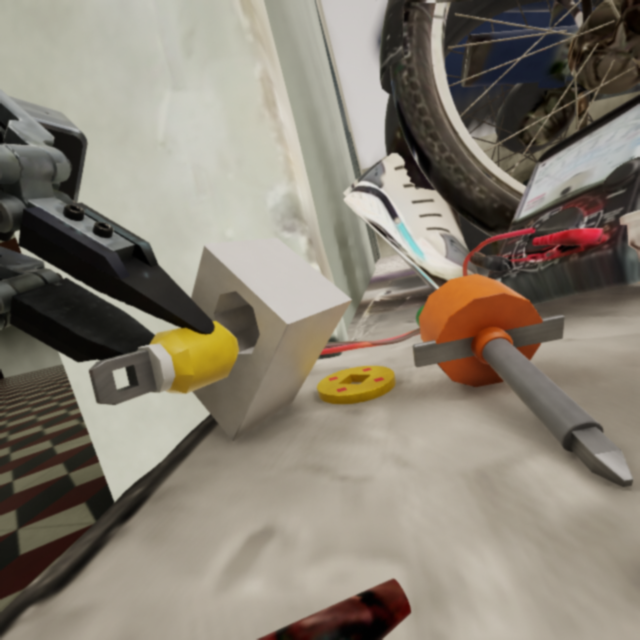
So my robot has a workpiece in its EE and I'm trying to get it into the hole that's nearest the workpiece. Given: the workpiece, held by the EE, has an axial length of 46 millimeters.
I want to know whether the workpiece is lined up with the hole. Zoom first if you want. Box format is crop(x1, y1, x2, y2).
crop(50, 180, 340, 470)
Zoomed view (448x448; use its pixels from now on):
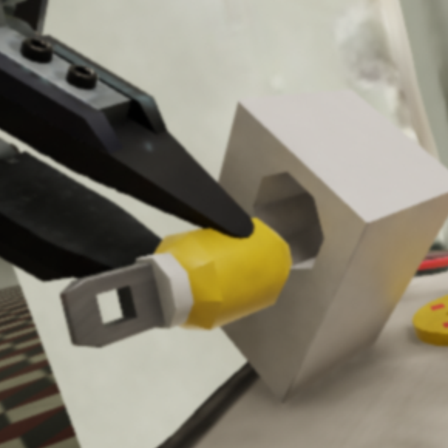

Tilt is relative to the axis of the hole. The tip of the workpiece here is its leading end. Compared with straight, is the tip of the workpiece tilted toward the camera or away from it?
The tip is tilted 6° away from the camera.

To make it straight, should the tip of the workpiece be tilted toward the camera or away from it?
The tip should be tilted 6° toward the camera.

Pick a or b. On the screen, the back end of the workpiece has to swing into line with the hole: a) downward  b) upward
a

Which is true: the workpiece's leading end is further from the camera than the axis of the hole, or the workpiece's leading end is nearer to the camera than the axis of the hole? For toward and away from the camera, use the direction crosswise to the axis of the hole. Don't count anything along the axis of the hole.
nearer

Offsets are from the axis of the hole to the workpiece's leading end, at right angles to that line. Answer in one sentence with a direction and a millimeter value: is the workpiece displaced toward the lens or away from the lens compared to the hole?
It is displaced 4 mm toward the lens.

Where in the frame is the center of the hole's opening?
(286, 221)

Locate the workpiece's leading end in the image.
(276, 255)

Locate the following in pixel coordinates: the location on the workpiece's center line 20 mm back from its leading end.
(204, 277)

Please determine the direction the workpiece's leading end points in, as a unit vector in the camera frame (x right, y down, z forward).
[0.53, -0.17, 0.83]

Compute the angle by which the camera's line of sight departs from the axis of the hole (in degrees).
53

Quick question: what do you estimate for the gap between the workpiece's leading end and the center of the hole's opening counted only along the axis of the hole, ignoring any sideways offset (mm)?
9

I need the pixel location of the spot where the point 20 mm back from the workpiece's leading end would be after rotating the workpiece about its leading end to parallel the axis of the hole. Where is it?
(201, 283)

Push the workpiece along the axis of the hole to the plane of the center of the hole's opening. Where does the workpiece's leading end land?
(305, 243)
